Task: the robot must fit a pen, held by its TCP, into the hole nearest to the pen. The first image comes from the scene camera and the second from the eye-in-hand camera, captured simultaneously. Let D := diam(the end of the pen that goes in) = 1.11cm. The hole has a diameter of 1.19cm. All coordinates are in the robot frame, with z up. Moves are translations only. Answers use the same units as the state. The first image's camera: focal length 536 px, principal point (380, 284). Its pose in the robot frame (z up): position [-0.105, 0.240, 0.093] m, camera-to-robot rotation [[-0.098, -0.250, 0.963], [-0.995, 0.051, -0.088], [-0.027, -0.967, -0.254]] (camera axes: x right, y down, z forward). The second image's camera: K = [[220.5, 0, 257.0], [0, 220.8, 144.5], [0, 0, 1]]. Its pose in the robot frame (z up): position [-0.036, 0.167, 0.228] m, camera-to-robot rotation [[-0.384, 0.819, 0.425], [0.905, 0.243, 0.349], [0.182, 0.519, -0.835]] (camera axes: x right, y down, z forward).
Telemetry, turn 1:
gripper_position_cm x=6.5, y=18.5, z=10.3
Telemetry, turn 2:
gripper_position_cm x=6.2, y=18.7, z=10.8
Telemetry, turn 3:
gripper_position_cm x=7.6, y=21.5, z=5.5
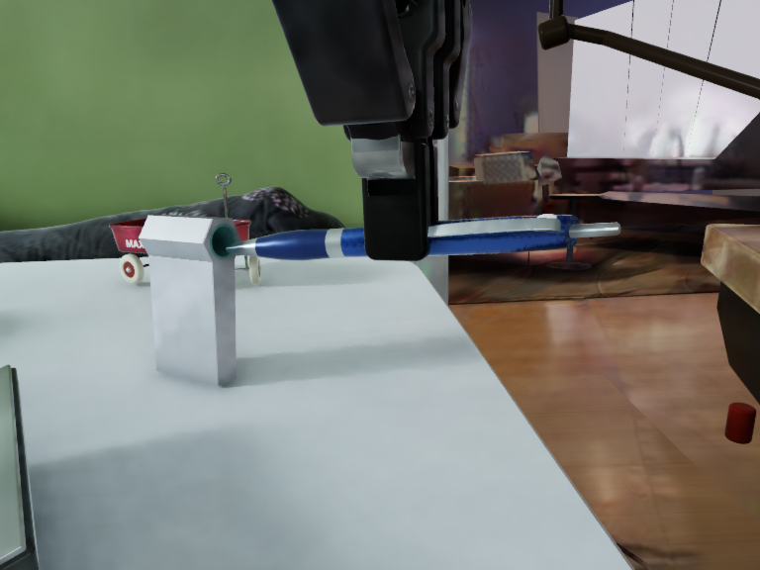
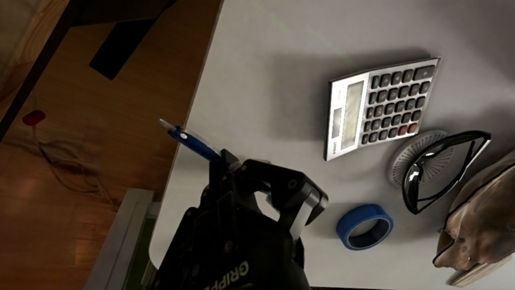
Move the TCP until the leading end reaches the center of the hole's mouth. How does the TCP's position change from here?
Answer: x=-0.1, y=0.1, z=0.3

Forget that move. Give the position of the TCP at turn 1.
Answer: x=6.5, y=18.5, z=10.3

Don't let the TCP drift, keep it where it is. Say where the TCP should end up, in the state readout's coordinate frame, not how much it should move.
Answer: x=7.6, y=21.5, z=5.5
